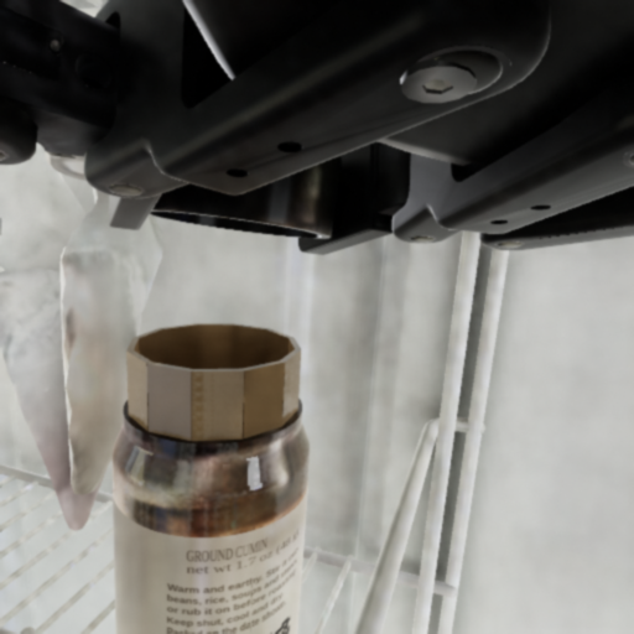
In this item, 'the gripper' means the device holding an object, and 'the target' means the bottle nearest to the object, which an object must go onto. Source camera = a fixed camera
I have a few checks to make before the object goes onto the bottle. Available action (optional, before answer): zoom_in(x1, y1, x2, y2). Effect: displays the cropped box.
zoom_in(60, 80, 390, 410)
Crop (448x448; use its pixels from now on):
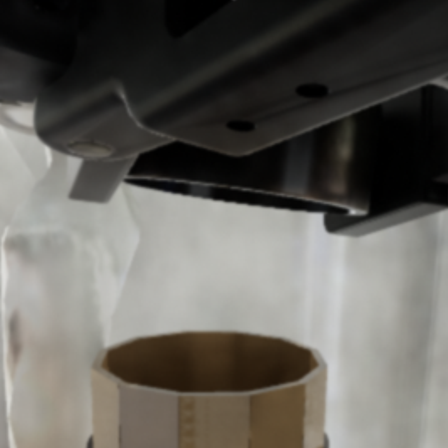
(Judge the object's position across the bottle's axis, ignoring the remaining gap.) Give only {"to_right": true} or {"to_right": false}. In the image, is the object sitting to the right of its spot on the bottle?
{"to_right": true}
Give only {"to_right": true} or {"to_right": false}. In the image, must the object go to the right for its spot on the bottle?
{"to_right": false}
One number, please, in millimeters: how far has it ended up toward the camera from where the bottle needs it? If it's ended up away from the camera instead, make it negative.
-8.7 mm
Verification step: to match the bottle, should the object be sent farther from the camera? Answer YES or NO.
NO
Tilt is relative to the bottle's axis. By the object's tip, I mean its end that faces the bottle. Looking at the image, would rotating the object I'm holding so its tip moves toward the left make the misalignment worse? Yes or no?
Yes
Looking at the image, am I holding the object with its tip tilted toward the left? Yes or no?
Yes
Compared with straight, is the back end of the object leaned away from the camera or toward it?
Away from the camera
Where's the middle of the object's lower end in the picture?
[240, 197]
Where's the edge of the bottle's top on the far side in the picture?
[215, 328]
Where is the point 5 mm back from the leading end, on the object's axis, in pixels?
[244, 168]
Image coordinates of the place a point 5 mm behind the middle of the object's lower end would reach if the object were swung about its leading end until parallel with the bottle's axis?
[241, 167]
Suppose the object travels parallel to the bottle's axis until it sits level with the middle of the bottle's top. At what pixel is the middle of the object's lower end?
[237, 343]
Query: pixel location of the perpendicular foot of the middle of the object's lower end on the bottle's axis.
[215, 200]
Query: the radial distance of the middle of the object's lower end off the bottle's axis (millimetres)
9.6
